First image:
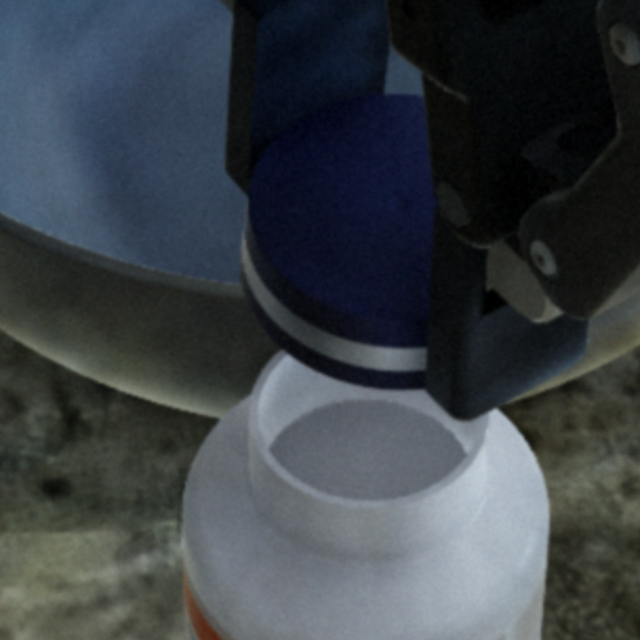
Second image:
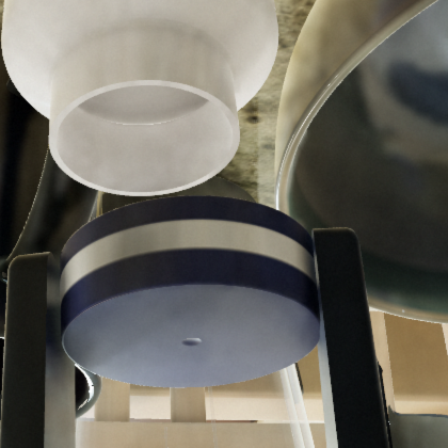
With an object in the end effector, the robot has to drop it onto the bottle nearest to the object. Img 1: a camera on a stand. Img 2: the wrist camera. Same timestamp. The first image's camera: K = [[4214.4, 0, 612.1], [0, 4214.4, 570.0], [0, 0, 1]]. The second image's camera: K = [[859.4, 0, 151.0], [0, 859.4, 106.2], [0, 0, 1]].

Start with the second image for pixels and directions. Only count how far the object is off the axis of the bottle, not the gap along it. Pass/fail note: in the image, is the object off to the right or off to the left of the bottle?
Off to the right
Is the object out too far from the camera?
Yes
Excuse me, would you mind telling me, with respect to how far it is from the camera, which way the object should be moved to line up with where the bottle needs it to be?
Nearer the camera
